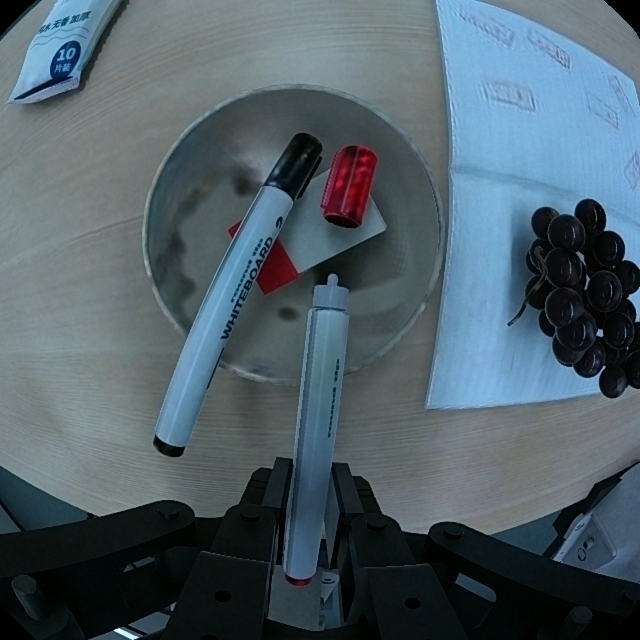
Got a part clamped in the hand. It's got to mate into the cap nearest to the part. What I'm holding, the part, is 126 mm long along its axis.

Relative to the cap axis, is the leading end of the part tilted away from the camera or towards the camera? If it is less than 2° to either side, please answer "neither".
away
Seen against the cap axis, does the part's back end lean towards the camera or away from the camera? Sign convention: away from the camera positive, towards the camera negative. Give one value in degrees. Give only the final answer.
-5.9
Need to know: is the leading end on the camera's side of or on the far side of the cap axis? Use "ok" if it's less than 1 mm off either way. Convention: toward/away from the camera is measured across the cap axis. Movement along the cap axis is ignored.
camera's side
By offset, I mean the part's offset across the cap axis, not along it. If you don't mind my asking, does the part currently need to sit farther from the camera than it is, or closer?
farther
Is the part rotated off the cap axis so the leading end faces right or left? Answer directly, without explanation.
left
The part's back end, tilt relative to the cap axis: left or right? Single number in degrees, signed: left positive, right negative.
-8.3
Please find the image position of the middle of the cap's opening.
[341, 222]
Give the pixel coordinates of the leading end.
[333, 273]
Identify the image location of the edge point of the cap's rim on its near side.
[342, 216]
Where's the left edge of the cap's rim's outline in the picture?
[324, 217]
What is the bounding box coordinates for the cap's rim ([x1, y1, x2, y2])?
[325, 215, 358, 228]
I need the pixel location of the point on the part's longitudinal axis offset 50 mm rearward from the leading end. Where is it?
[317, 420]
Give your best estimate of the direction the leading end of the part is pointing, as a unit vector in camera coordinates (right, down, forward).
[0.11, -0.99, 0.05]
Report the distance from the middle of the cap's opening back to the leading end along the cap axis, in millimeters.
20 mm
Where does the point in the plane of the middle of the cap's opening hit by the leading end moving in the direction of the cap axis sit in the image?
[347, 217]
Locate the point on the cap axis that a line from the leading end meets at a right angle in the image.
[327, 274]
